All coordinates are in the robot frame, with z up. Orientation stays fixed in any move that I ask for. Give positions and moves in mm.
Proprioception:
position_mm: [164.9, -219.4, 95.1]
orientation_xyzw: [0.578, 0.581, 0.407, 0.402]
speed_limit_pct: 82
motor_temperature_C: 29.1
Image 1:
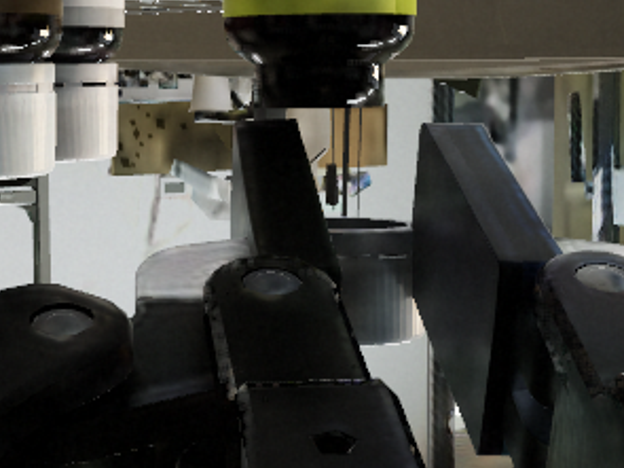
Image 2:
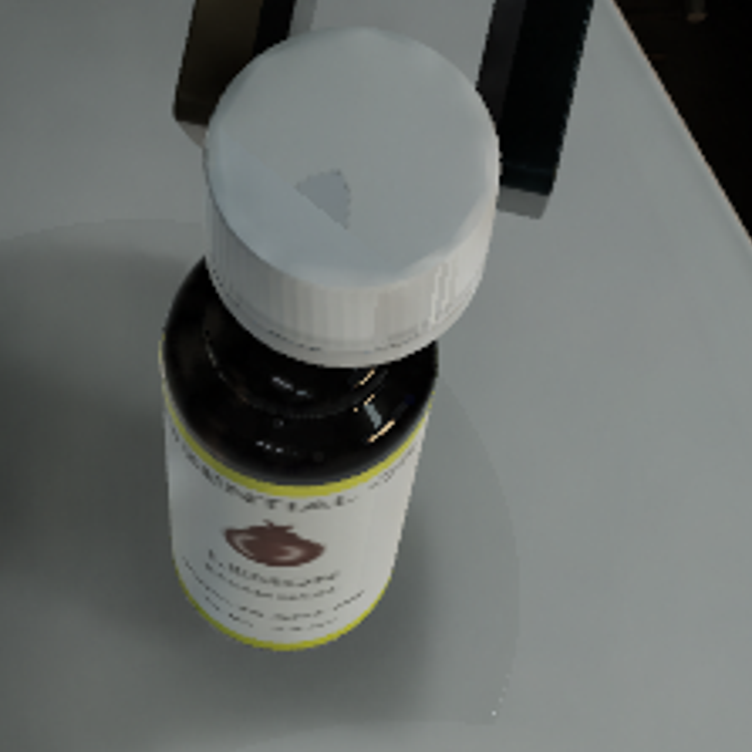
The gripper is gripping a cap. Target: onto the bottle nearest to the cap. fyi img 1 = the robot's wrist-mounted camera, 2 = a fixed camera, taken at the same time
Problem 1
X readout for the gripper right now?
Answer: 164.9

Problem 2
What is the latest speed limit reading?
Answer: 82%

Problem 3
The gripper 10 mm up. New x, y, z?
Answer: [164.9, -219.4, 105.1]
